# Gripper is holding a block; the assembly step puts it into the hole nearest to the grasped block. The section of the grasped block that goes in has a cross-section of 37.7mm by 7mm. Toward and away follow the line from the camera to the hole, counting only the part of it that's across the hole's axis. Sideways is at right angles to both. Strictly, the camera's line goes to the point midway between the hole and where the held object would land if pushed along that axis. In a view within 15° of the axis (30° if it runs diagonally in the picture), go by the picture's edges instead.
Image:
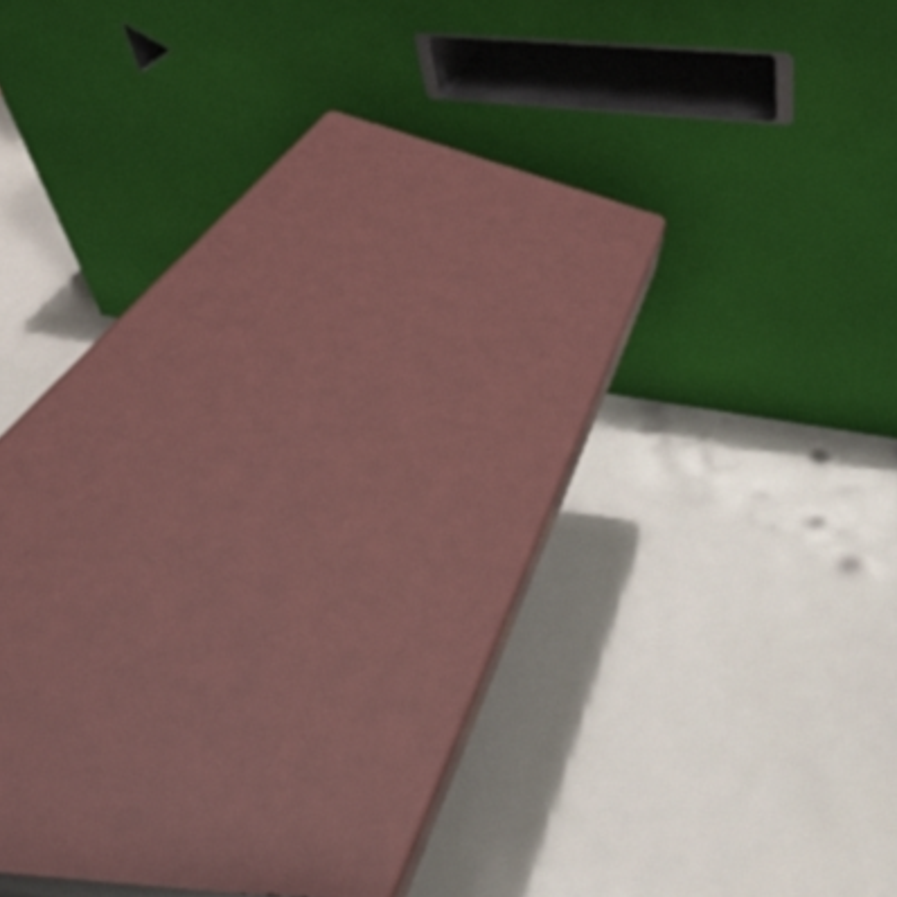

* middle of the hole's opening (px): (596, 77)
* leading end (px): (492, 187)
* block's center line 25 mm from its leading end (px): (383, 349)
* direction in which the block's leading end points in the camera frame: [0.33, -0.60, 0.73]
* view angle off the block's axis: 42 deg
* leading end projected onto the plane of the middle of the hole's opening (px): (545, 107)
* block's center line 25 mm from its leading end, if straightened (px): (383, 349)
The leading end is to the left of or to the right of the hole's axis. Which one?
left
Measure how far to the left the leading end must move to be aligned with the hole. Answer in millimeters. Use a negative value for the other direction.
-2.8
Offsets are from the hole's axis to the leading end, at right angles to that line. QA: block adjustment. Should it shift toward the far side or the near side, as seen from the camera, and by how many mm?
Near side, 7.1 mm
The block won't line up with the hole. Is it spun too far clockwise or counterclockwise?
It's spun 15° too far clockwise.
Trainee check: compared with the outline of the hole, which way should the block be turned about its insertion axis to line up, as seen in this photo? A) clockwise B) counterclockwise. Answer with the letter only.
B
